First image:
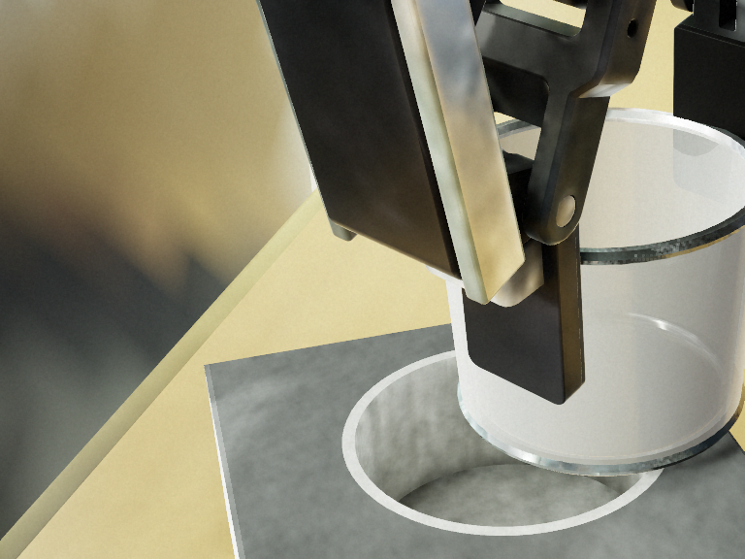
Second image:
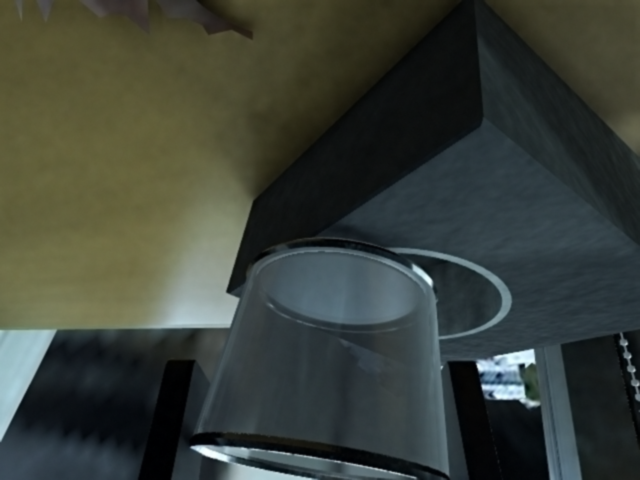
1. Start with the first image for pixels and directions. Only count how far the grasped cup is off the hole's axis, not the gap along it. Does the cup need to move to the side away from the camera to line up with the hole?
No
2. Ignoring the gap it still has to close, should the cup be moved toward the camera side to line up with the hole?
Yes
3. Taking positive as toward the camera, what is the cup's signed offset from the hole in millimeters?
-9.9 mm
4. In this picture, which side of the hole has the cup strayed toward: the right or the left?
It has strayed toward the right.
